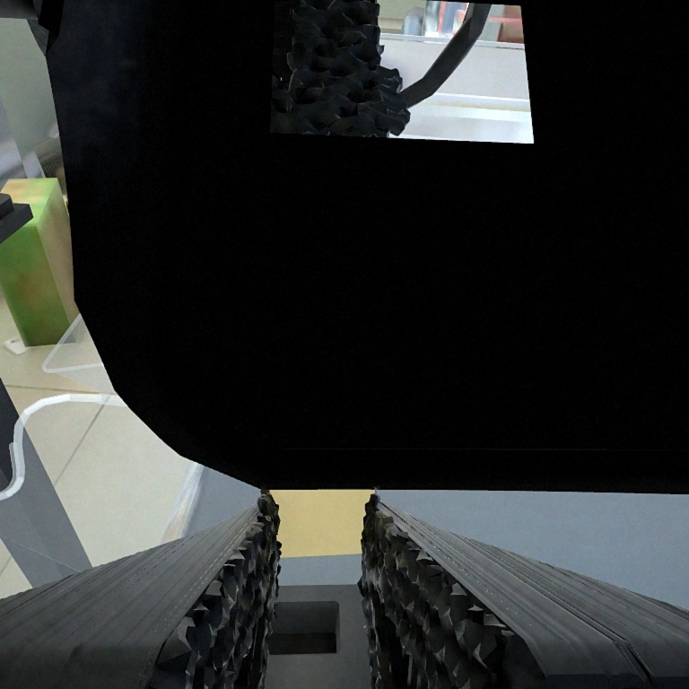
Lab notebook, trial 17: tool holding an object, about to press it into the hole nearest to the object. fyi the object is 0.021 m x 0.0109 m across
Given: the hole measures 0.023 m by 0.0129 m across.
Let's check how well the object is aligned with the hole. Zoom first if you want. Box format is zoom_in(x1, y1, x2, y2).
zoom_in(140, 399, 430, 689)
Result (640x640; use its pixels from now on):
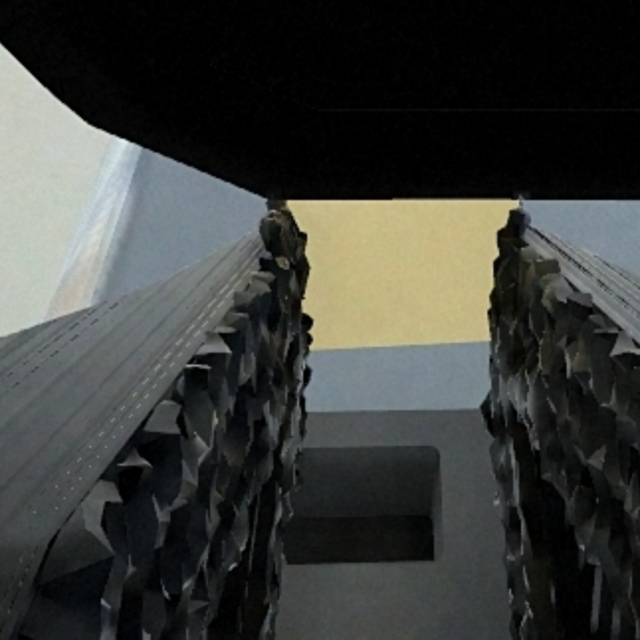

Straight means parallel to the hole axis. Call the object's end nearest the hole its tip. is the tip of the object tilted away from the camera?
no

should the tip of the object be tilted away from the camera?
yes

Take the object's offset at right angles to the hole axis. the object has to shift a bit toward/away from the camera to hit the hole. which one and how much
toward, 4 mm

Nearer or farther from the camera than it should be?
farther

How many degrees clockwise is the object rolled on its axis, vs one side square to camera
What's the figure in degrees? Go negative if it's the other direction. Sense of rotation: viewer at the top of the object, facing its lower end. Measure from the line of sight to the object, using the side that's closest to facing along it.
-4.5

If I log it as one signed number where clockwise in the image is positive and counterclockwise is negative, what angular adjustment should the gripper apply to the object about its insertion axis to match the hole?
2.5°

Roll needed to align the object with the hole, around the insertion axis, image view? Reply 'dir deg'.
cw 2.5

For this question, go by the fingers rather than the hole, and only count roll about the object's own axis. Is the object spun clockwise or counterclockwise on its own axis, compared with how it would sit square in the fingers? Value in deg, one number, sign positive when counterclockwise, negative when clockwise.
3.1
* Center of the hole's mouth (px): (343, 503)
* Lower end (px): (395, 303)
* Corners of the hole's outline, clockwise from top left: (249, 448), (439, 445), (443, 560), (238, 566)
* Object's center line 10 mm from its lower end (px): (397, 234)
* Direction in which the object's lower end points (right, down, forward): [-0.05, 0.86, 0.51]
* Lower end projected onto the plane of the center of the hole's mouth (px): (388, 463)
